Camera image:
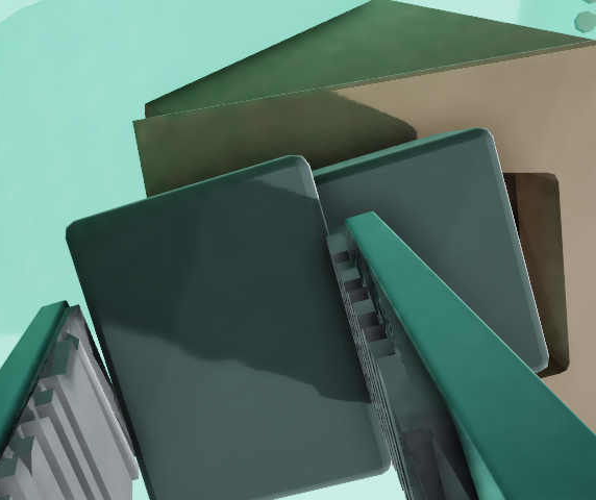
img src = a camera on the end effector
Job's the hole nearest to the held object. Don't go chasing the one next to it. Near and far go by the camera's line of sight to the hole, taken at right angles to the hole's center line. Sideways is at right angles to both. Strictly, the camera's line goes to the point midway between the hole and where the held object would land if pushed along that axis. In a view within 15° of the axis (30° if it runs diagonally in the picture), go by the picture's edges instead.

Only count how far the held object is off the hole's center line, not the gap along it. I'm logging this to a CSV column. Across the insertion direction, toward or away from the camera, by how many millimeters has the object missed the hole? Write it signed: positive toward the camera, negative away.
11.5
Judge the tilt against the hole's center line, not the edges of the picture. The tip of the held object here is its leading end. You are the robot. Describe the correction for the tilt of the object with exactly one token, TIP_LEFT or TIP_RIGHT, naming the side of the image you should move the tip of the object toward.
TIP_RIGHT
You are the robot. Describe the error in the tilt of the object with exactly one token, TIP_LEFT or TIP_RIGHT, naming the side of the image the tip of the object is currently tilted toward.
TIP_LEFT
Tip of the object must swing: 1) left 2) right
2
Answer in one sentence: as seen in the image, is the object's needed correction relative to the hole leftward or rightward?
Its needed correction is rightward.
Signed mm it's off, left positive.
13.0 mm
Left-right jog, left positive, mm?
-13.0 mm
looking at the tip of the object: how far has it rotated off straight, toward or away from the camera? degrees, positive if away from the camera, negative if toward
+5°
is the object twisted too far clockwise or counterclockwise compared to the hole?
counterclockwise
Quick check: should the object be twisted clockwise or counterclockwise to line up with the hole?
clockwise
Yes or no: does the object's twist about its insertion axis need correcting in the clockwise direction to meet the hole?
Yes
